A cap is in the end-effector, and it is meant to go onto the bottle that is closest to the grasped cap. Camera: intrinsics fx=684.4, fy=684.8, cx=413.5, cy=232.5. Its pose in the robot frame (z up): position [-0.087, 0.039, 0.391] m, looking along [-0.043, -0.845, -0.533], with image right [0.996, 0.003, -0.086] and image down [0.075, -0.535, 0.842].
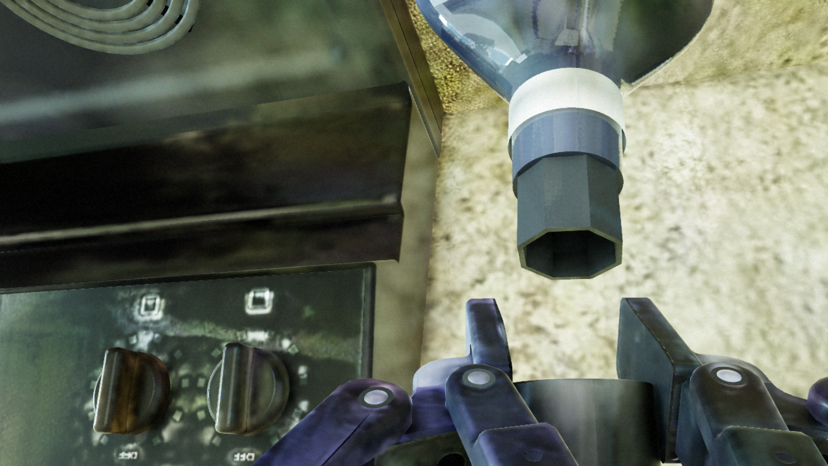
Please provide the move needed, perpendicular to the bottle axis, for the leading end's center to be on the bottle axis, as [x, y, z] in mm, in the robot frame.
[0.6, -3.2, 0.0]
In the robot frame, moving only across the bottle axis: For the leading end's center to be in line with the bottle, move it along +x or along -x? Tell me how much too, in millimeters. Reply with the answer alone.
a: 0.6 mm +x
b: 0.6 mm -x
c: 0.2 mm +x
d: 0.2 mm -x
a
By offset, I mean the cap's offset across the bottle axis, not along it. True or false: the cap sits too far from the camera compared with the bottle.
False
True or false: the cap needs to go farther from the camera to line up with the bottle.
True
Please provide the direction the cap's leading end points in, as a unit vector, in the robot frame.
[-0.08, 0.25, -0.97]
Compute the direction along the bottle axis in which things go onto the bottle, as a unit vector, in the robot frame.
[0.00, 0.00, -1.00]
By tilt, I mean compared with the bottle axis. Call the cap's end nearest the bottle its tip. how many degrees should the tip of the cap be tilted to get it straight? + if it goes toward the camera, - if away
-15°
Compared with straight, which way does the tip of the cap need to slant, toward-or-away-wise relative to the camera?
Away from the camera
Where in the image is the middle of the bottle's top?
(569, 255)
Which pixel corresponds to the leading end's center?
(575, 385)
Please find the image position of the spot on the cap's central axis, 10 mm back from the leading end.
(578, 434)
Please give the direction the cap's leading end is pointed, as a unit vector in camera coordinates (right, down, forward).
[0.01, -0.95, 0.31]
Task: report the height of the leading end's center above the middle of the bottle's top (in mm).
34.9
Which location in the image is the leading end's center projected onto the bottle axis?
(575, 391)
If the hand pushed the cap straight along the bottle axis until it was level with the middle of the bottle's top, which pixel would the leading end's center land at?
(569, 248)
